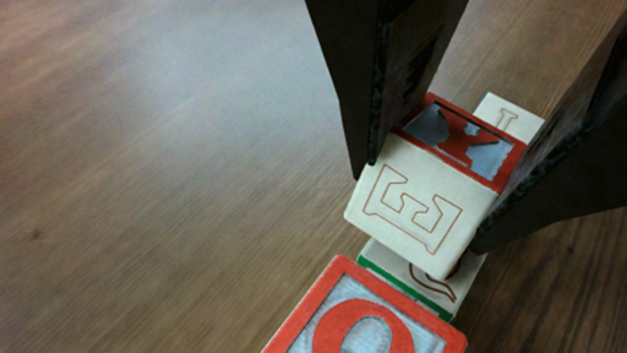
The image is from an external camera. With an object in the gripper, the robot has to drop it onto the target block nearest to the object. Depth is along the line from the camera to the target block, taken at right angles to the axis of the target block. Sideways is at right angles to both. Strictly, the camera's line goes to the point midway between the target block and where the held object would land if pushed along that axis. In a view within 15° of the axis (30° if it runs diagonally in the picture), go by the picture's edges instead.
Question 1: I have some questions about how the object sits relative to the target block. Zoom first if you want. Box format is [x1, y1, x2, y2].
[240, 13, 580, 353]
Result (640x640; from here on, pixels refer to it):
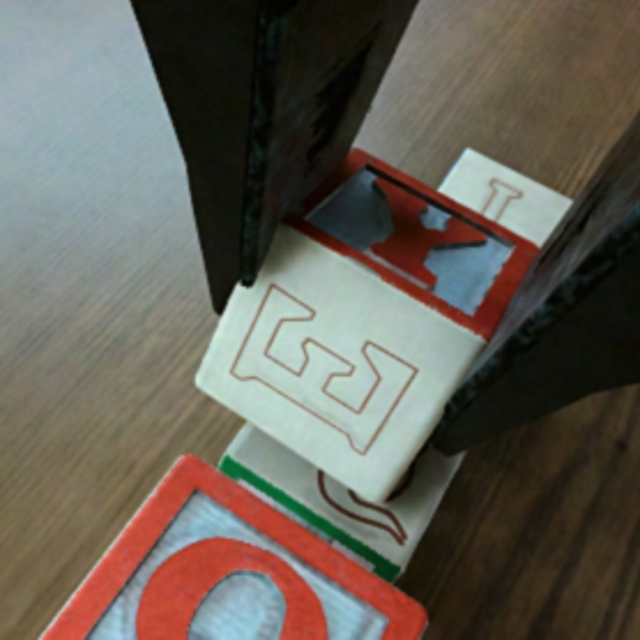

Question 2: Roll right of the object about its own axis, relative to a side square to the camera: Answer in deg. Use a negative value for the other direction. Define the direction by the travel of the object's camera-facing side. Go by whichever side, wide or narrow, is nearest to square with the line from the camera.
-5.2

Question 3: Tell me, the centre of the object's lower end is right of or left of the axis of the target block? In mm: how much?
Left, 7.4 mm

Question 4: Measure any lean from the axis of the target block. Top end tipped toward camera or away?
away

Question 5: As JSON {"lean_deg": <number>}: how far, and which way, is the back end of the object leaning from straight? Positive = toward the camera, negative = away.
{"lean_deg": -16.0}

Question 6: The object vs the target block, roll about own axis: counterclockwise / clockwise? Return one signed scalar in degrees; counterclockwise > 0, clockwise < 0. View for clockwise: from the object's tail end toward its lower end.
-1.4
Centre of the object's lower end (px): [322, 393]
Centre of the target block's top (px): [356, 436]
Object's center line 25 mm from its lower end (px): [396, 260]
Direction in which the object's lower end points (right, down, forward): [-0.27, 0.75, 0.60]
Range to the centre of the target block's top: 14.5 cm
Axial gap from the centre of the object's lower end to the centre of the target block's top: 4.7 mm
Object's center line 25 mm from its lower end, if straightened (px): [375, 286]
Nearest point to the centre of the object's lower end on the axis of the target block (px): [366, 420]
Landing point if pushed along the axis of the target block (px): [313, 409]
